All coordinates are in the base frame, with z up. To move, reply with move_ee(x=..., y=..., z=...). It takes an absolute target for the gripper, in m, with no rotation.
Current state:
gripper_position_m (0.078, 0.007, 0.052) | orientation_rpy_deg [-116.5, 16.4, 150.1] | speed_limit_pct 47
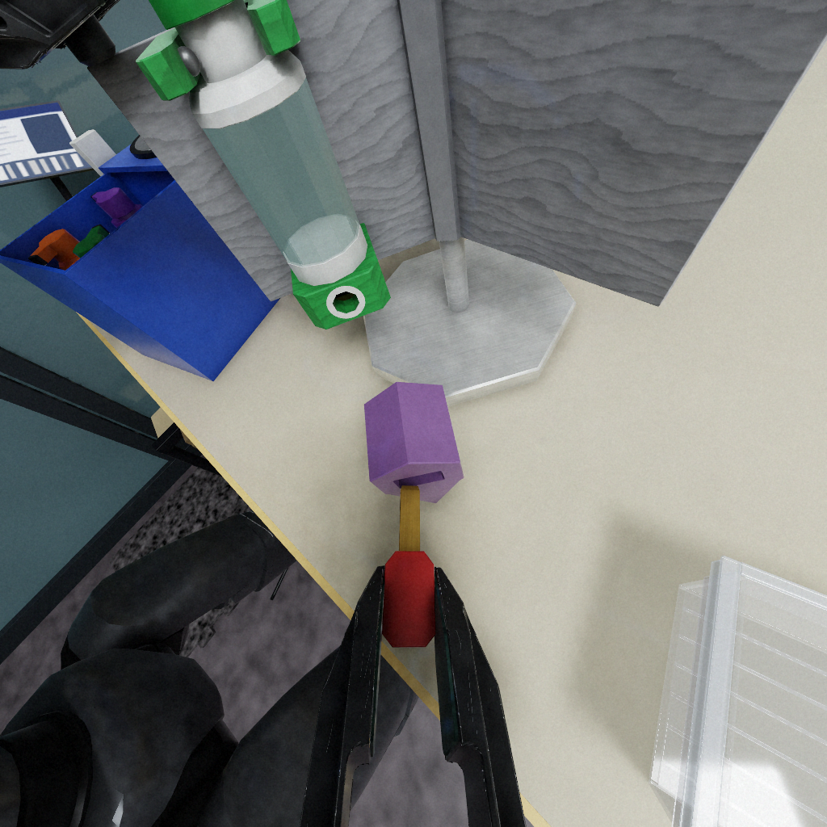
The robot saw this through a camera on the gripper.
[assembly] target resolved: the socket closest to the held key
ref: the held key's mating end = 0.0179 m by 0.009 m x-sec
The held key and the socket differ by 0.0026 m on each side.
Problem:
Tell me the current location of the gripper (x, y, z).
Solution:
(0.078, 0.007, 0.052)
